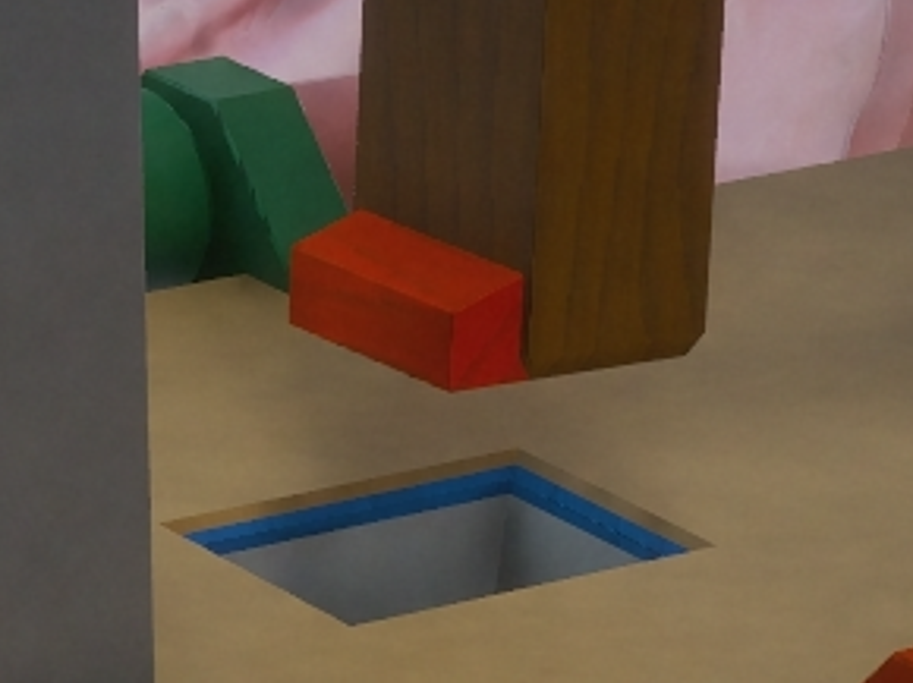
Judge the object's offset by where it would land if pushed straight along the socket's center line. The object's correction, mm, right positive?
-3.4 mm

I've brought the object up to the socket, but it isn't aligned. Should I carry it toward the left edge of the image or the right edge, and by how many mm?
The left edge, 3.4 mm

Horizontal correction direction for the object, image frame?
left

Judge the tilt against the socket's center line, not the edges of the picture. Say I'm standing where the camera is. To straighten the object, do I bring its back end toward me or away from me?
Toward

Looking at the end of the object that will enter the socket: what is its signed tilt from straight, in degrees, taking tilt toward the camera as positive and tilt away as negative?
3°
